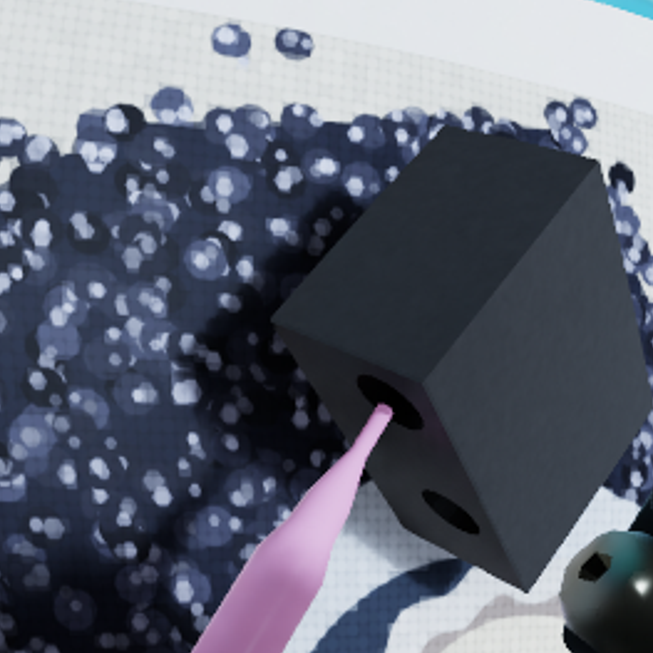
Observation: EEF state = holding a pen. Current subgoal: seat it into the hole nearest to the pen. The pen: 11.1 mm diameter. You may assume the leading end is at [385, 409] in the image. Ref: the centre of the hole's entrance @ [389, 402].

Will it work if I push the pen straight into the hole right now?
No. Tilt the pen's back end 6° left and 8° farther from the camera, pivoting on its leading end. Then guide it straight in.
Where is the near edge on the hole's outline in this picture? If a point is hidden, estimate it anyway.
[398, 391]
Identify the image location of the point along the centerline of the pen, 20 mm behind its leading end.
[323, 511]
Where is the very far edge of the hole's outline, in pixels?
[381, 413]
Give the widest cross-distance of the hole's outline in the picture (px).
83
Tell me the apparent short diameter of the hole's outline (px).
27
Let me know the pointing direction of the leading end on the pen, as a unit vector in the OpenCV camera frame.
[0.47, -0.80, 0.37]
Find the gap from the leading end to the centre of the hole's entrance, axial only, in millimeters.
1.3
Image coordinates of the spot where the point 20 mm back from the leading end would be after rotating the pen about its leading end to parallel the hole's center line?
[308, 507]
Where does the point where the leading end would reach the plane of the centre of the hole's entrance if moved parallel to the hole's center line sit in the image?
[390, 403]
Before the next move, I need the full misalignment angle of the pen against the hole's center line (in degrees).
10
